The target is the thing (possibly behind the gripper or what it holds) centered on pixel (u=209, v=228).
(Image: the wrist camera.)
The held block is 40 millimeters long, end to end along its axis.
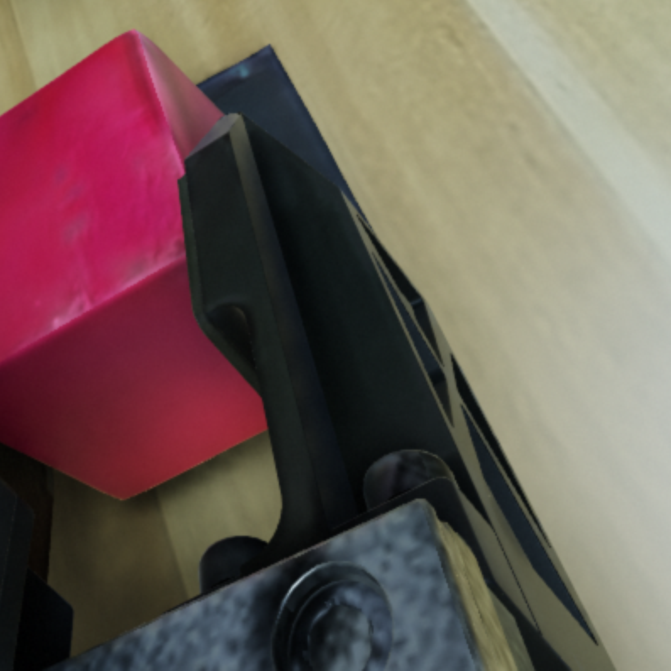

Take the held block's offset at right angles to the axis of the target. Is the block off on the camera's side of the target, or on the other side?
the camera's side
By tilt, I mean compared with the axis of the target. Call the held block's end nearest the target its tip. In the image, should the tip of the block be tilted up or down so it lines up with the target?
up
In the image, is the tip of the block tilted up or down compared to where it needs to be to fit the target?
down
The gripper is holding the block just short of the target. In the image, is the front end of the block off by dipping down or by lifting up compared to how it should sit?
down
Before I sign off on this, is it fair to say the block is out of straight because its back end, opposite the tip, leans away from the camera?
Yes
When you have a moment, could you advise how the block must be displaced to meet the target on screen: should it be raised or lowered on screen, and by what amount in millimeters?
Raised, 13 mm
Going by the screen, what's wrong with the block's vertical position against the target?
It's low
